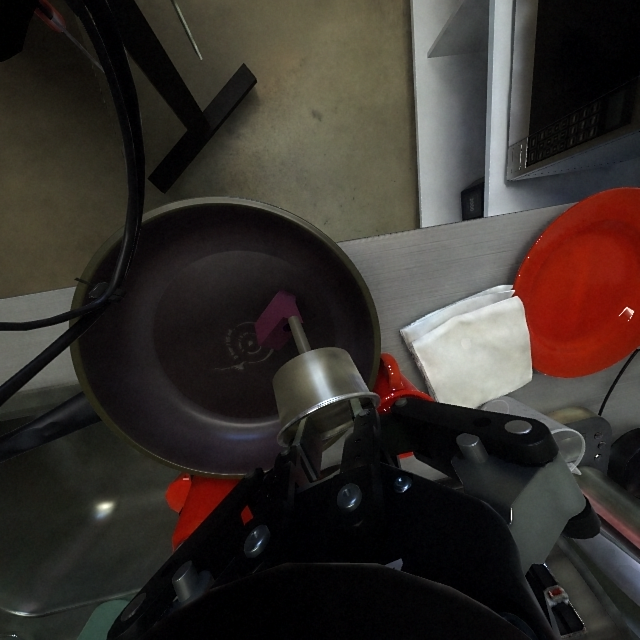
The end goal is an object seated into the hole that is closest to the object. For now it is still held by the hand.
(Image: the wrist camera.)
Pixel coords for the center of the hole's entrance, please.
(288,327)
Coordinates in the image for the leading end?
(293,319)
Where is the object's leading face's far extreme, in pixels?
(294,323)
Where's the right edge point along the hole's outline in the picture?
(294,325)
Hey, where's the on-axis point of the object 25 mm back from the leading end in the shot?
(301,340)
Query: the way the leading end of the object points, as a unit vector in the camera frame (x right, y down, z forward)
[-0.34, -0.70, 0.63]
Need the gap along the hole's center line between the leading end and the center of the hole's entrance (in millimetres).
1
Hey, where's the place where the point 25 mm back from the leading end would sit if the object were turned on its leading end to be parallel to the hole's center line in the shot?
(301,340)
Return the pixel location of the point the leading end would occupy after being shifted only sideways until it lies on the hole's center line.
(289,328)
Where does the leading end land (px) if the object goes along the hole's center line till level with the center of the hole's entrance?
(293,319)
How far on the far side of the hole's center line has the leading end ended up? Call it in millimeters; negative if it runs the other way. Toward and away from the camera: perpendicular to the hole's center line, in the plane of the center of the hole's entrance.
-9
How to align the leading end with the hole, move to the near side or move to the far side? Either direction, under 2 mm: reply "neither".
Far side
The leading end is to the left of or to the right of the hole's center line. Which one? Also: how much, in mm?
6 mm right
